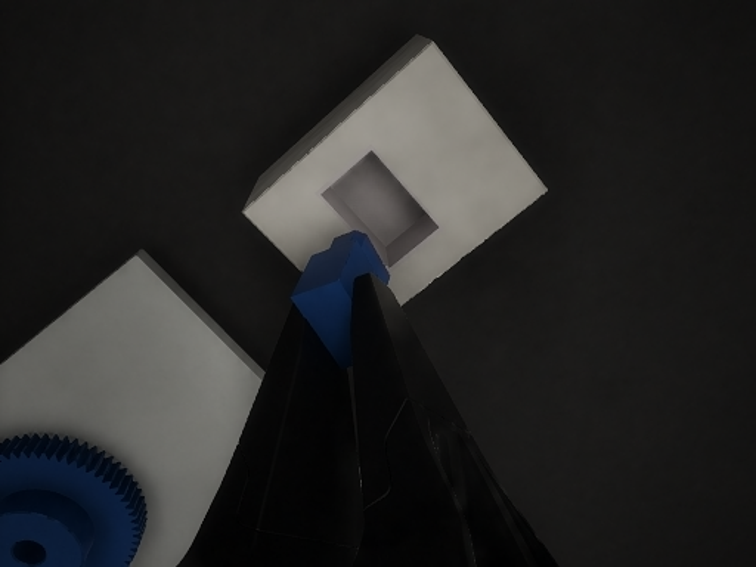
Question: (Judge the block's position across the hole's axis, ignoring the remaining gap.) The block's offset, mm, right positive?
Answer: -5.2 mm
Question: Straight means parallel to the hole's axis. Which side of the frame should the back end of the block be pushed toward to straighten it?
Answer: Right
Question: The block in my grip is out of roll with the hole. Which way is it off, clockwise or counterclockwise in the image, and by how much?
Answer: Clockwise, by 13.8°.
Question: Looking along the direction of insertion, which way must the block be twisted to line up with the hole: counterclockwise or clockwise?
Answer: counterclockwise
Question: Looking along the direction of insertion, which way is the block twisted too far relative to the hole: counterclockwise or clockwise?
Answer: clockwise
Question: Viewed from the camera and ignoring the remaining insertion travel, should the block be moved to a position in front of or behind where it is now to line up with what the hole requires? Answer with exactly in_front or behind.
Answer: in_front
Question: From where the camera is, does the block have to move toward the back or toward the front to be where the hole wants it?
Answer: front
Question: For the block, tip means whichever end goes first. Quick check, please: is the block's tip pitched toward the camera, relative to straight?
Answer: Yes
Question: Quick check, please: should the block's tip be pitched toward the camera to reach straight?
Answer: No
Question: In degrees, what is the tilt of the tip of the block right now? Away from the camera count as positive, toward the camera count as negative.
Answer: -10.4°
